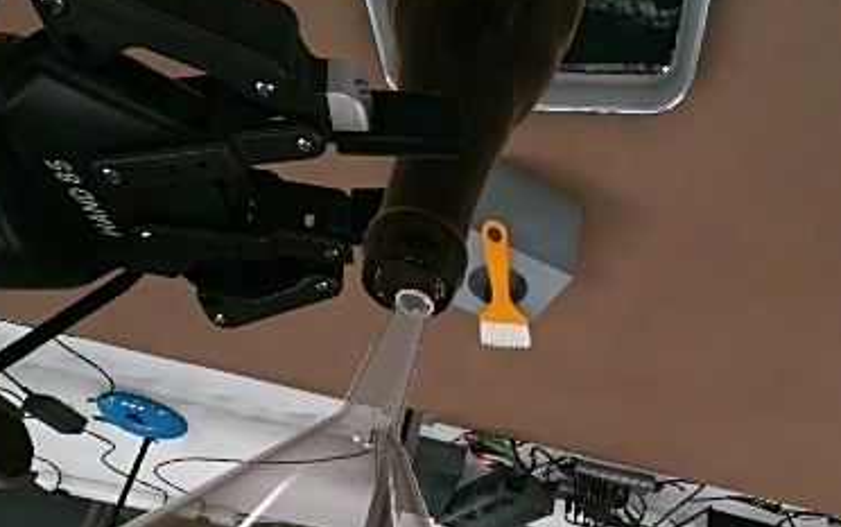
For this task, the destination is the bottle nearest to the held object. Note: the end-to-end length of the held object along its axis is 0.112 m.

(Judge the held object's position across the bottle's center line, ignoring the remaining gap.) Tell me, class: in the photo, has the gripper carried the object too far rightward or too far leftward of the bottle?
It has carried it too far rightward.
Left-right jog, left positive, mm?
3.6 mm
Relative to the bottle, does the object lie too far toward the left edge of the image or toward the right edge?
It lies too far toward the right edge.
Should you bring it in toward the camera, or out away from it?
In toward the camera
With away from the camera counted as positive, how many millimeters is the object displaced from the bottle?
2.5 mm
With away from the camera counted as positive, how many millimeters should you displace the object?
-2.5 mm
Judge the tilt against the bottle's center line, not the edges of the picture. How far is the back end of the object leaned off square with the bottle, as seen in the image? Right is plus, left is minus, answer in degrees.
-5.0°
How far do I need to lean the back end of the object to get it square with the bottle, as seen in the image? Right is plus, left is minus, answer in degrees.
5.0°
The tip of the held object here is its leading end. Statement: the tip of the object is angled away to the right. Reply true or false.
true
